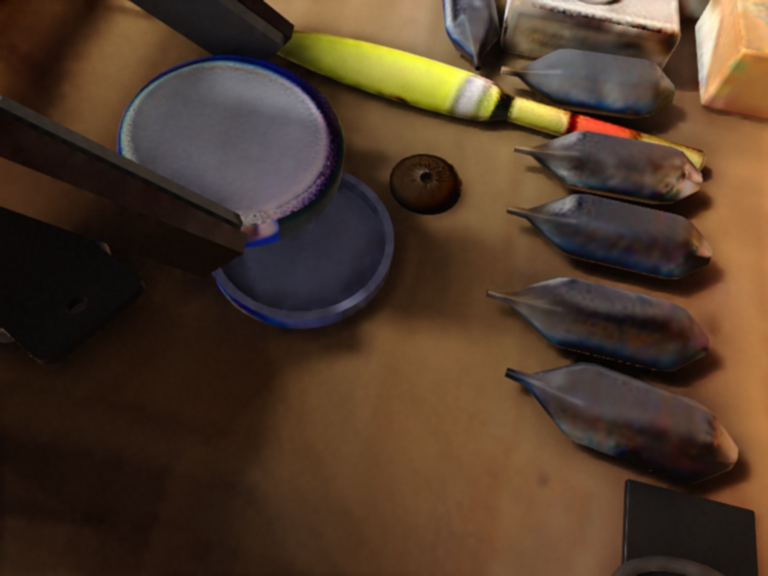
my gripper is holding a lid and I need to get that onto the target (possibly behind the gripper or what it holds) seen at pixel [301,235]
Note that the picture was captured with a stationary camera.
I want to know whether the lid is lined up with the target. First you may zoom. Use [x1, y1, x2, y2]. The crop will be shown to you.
[0, 0, 450, 450]
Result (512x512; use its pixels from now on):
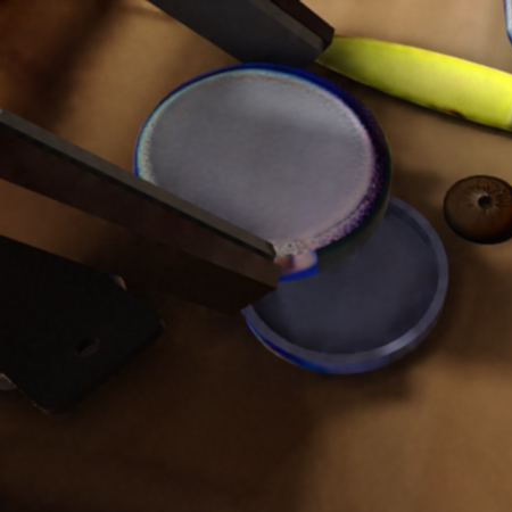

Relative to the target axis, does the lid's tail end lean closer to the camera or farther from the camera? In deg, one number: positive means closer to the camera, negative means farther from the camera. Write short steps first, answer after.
If it were straight, the lid would be seen about 41° from end-on
It's seen about 38° from end-on
Its tail end leans 41 - 38 = 3° closer to the camera, so its lower end points farther from the camera
Final answer: +3

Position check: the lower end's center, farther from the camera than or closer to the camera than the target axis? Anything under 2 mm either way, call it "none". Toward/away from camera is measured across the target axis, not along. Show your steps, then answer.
Lower end at (268, 176), target at (342, 267)
Gap along the axis ≈ 19.6 mm
Pushed straight on, it lands at (279, 237)
Its miss has a component of 36.5 px farther from the camera
Scale that way ≈ 3.91 px/mm
Offset = 36.5 / 3.91 = 9.3 mm
Final answer: farther

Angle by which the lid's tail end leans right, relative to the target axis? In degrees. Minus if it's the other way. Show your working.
Lower end at (268, 176)
10 mm back along its center line: (265, 140)
If it were straight, that would be at (261, 138)
The difference has a component of 3.9 px right
At about 5.78 px/mm, that's 3.9 / 5.78 = 0.7 mm
Its tail end leans asin(0.7 / 10) = 4° that way, so its lower end points left
Final answer: +4

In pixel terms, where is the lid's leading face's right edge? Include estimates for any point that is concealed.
(388, 171)

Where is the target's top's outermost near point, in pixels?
(356, 363)
